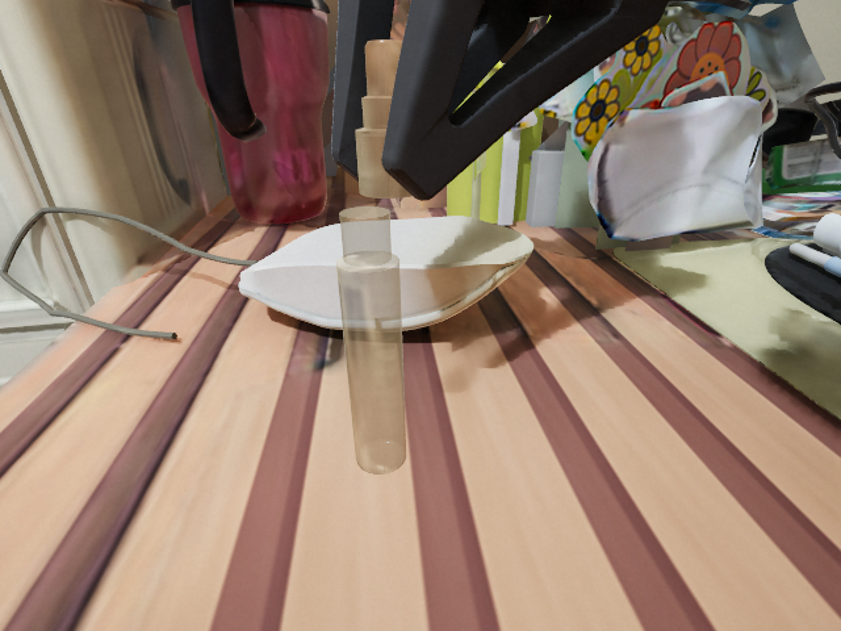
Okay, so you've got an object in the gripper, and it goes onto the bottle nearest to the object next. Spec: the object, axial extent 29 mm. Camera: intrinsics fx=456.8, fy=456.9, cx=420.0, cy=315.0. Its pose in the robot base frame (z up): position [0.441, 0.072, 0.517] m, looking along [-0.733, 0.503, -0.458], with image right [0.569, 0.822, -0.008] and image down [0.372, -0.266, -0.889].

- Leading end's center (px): (390, 192)
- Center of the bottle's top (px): (364, 212)
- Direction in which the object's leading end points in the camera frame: [0.01, 0.90, 0.44]
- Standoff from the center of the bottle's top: 2 mm
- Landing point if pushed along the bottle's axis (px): (391, 202)
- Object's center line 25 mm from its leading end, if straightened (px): (386, 64)
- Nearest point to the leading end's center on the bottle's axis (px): (364, 201)
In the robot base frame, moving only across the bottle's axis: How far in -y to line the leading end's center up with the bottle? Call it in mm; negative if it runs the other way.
9
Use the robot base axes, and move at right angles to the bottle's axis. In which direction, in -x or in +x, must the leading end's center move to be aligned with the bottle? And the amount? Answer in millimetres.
+x, 4 mm
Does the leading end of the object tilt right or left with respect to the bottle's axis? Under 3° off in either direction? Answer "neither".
neither
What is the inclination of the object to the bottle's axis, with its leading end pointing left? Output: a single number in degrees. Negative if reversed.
0
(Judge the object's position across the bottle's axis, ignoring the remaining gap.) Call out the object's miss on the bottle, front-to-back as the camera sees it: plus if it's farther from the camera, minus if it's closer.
+8 mm
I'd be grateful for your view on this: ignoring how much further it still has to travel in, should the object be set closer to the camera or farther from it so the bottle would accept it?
closer
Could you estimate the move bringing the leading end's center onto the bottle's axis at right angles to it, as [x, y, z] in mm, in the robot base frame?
[4.0, -9.0, 0.0]
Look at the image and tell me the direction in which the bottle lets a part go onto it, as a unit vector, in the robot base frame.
[0.00, 0.00, -1.00]
